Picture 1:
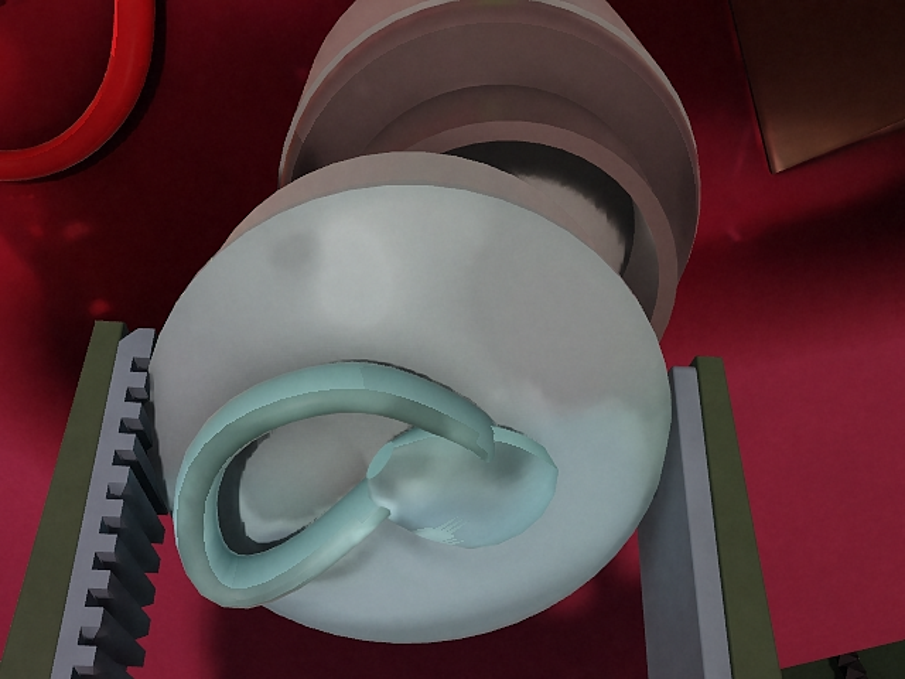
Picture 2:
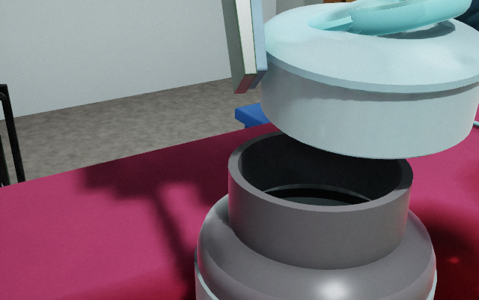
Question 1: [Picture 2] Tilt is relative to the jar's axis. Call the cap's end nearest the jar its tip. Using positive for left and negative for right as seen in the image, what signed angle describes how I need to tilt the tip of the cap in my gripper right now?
-1.9°

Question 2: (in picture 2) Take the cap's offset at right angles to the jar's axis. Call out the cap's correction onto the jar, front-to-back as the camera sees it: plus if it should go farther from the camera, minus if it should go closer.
-8.7 mm

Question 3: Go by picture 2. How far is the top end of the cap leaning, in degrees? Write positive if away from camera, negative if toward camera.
-5.2°

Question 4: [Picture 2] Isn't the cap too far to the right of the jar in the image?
Yes

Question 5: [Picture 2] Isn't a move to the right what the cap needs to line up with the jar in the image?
No

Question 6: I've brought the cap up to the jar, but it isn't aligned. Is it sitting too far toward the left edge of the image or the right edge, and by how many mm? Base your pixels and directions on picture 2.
The right edge, 11.9 mm
